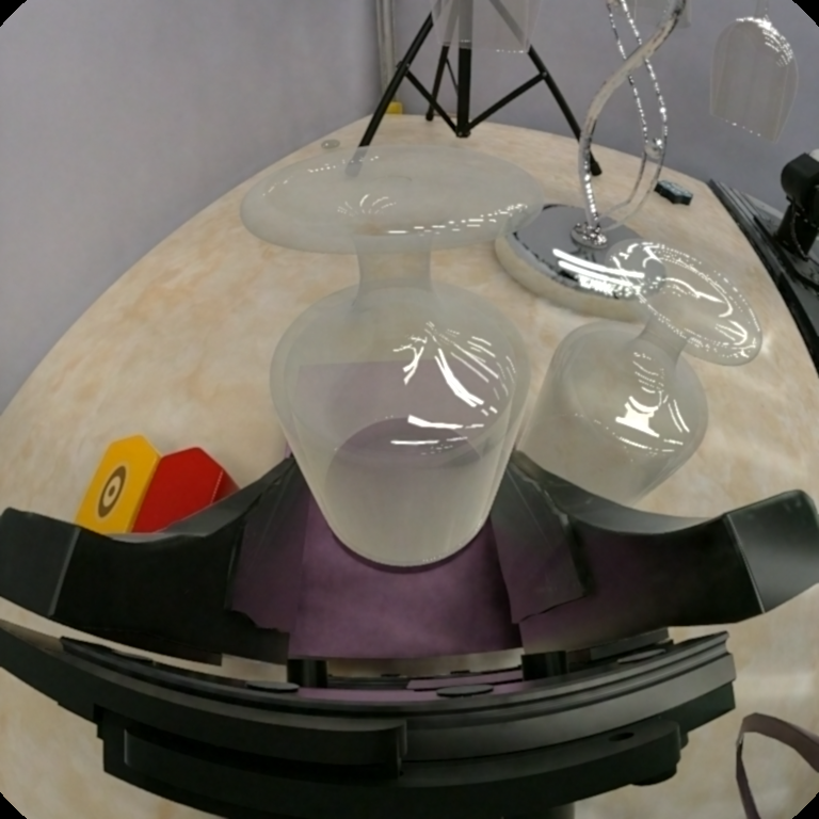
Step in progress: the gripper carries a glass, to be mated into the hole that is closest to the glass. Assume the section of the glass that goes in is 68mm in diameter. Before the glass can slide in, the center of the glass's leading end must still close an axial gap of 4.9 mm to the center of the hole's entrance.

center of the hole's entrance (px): (404, 489)
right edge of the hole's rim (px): (489, 481)
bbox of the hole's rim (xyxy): [319, 417, 490, 574]
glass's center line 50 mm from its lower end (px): (401, 398)
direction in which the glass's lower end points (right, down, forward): [0.02, 0.64, 0.77]
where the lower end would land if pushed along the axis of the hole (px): (406, 487)
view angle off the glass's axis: 29°
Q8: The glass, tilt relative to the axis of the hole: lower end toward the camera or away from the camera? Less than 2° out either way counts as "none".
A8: toward
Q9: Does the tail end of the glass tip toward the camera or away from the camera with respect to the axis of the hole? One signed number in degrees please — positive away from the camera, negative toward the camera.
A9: 4
